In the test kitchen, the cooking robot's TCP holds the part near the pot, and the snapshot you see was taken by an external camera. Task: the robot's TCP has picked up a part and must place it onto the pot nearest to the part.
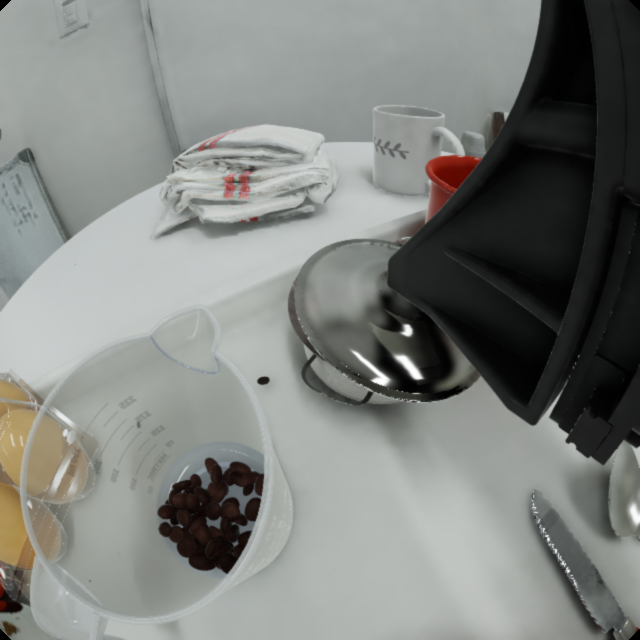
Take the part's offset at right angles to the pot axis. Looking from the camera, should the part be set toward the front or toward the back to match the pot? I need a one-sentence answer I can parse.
It should be set toward the back.

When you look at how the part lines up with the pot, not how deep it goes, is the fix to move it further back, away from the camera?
Yes

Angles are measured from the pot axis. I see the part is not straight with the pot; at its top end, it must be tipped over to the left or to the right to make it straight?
It must be tipped to the left.

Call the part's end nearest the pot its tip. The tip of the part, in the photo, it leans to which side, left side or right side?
left
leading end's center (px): (400, 304)
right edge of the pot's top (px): (475, 309)
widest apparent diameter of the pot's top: 187 px
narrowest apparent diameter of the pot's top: 135 px
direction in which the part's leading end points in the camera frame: [-0.17, 0.63, 0.76]
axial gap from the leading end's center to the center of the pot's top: 15 mm
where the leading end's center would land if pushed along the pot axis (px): (396, 327)
